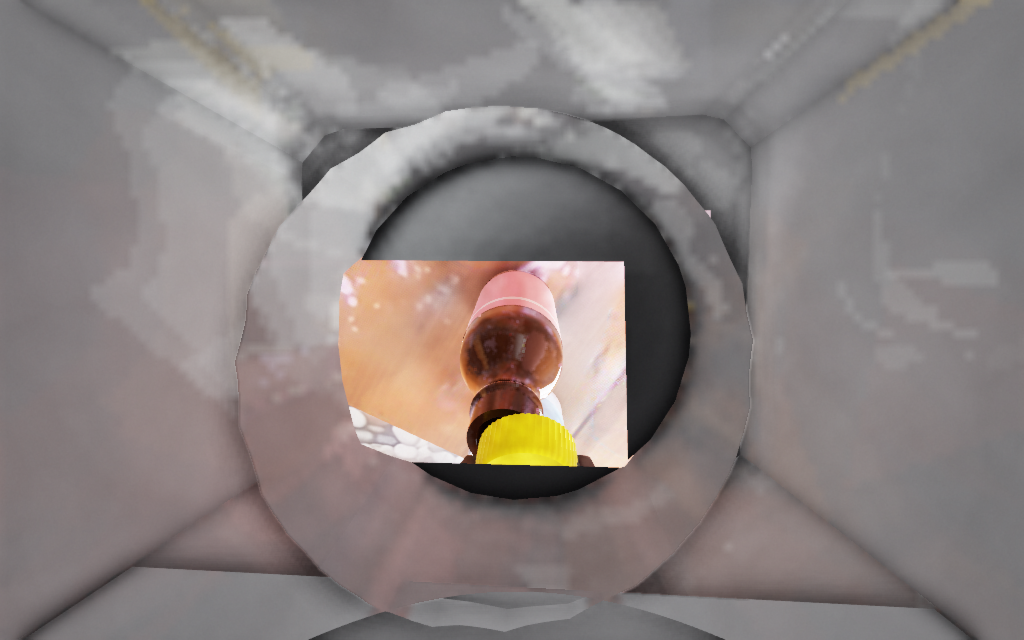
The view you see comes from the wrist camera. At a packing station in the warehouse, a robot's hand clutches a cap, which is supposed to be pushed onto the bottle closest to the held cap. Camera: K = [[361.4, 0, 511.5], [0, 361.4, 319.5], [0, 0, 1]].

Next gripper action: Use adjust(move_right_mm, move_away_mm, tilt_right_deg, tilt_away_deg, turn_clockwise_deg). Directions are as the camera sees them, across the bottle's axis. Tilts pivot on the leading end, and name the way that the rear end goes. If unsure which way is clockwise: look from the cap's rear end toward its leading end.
adjust(-7.6, 0.4, 1, -6, 0)
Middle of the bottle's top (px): (504, 440)
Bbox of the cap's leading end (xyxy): [478, 413, 576, 482]
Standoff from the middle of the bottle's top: 0.0044 m
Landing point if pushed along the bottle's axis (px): (527, 440)
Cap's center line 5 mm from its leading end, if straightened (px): (527, 461)
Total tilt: 6°
